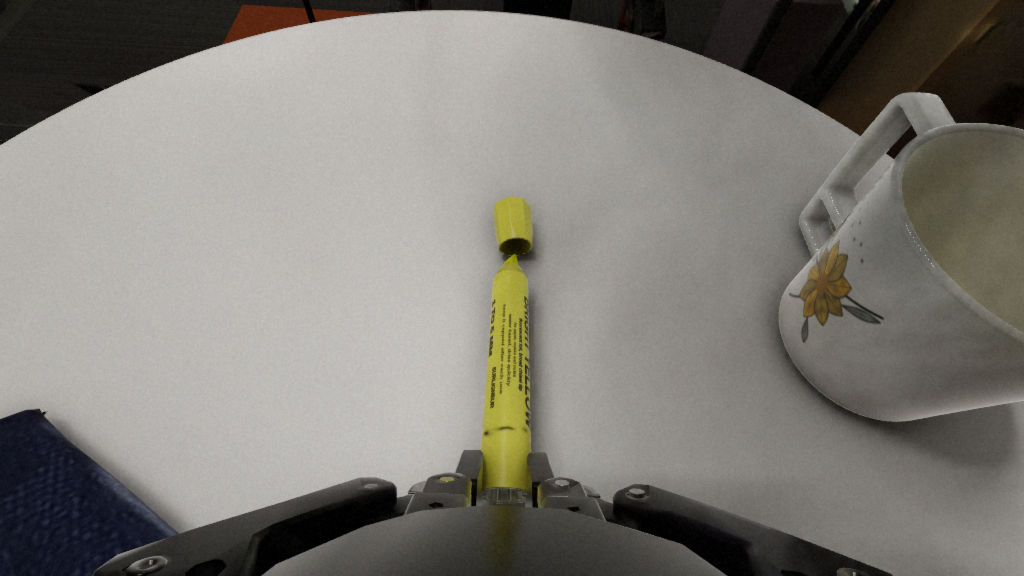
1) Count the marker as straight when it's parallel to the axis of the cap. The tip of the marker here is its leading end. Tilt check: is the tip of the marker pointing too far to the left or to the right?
right

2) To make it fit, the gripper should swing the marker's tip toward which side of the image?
Left

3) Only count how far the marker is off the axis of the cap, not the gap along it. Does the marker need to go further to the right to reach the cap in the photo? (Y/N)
Y

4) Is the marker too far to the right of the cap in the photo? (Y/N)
N

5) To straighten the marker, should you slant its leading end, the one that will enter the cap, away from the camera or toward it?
toward

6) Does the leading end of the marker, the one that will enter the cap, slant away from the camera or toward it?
away
